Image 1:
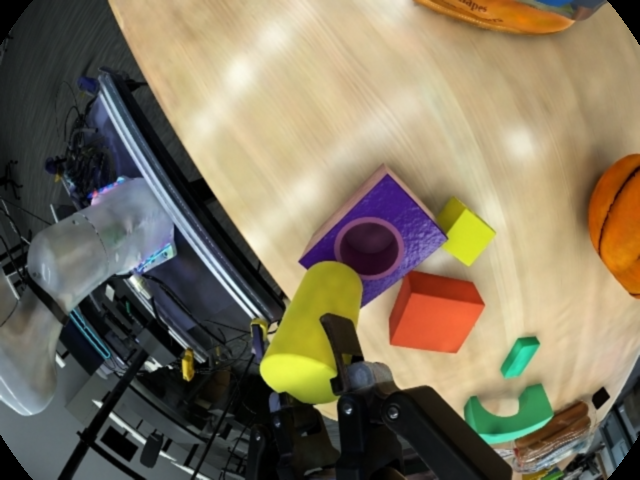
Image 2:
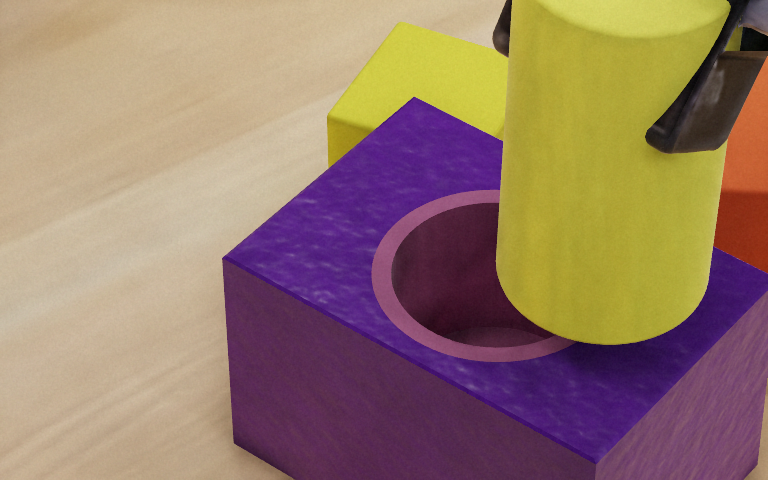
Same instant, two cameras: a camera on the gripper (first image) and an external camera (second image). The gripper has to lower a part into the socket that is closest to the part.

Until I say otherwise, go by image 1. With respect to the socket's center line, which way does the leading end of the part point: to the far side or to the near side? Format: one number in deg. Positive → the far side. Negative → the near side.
-1

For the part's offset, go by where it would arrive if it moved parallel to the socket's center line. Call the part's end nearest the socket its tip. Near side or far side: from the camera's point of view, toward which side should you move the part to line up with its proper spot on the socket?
Near side

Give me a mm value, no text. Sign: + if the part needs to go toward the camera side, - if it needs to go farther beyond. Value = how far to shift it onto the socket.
19.5

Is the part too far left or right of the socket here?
left

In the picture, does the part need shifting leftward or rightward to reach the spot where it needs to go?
It needs shifting rightward.
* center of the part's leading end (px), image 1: (332, 286)
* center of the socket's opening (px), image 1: (369, 250)
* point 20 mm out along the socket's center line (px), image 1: (368, 264)
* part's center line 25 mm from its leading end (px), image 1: (325, 310)
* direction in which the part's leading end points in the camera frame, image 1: [0.22, -0.43, 0.88]
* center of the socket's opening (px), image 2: (495, 273)
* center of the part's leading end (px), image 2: (601, 269)
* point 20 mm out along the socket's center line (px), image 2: (497, 198)
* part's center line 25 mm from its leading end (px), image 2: (611, 172)
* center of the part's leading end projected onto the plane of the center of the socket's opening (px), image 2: (597, 349)
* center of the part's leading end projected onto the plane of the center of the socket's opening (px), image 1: (336, 269)

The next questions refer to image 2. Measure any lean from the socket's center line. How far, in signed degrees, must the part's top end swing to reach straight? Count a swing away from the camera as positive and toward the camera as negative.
+2°

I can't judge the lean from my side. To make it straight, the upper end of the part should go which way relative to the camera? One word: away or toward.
away

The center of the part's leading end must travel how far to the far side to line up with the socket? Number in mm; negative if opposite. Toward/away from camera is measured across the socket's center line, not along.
+19.7
